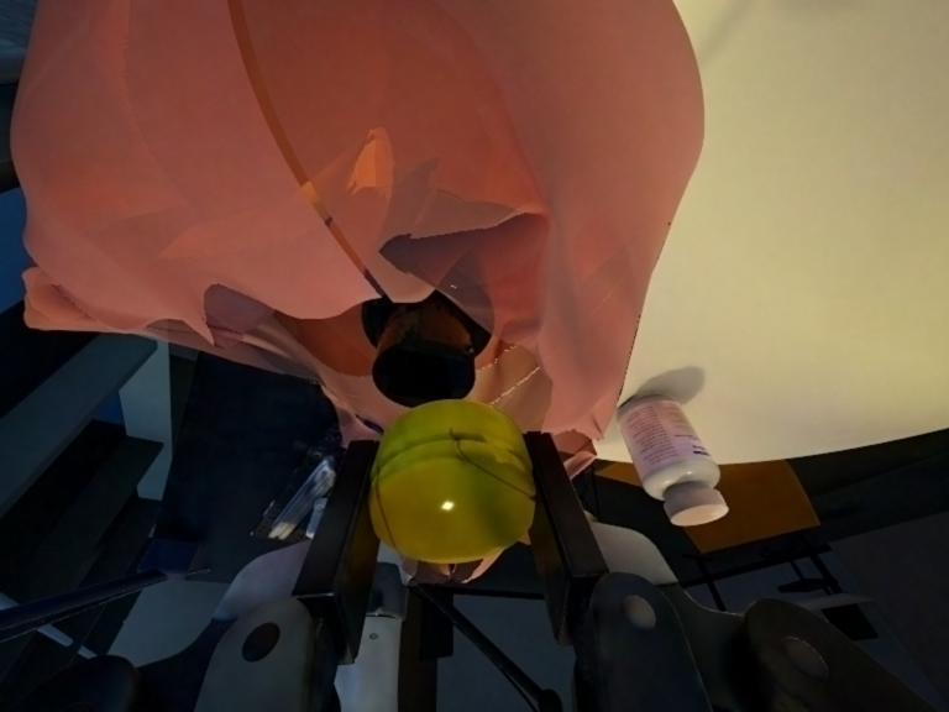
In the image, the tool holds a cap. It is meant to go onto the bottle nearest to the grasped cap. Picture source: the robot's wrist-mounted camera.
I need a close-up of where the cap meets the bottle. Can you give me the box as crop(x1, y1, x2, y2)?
crop(280, 210, 610, 540)
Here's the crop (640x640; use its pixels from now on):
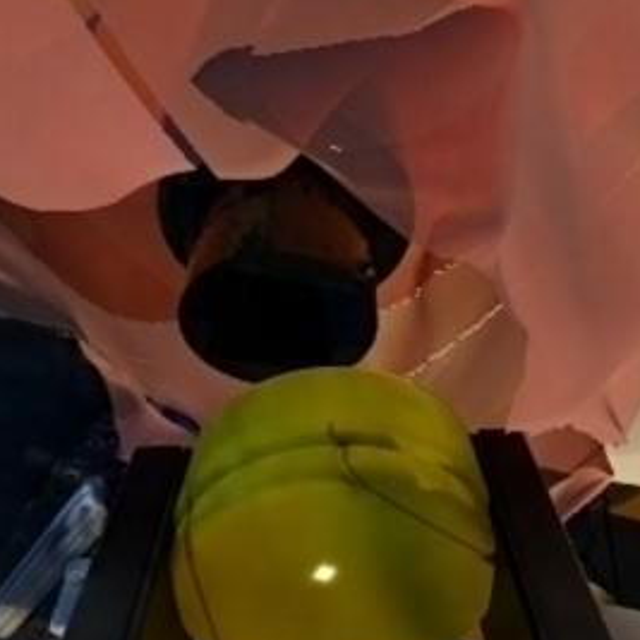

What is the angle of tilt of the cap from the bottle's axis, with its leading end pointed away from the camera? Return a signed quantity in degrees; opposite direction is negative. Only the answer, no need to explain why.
14.7

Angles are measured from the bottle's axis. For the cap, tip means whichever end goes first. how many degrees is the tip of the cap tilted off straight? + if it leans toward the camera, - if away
-14.7°

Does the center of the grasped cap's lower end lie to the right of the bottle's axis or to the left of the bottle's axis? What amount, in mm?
Right, 9 mm
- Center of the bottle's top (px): (279, 326)
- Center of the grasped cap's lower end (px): (335, 482)
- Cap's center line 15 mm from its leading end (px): (336, 577)
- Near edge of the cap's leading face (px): (344, 366)
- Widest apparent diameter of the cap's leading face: 288 px
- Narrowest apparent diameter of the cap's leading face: 208 px
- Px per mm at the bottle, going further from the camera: 4.1
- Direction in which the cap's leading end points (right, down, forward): [-0.06, -0.49, 0.87]
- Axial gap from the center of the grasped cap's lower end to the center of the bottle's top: 27 mm
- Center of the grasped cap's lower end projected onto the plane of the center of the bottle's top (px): (335, 338)
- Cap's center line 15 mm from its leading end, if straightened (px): (335, 594)
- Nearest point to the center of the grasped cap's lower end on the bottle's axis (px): (267, 471)
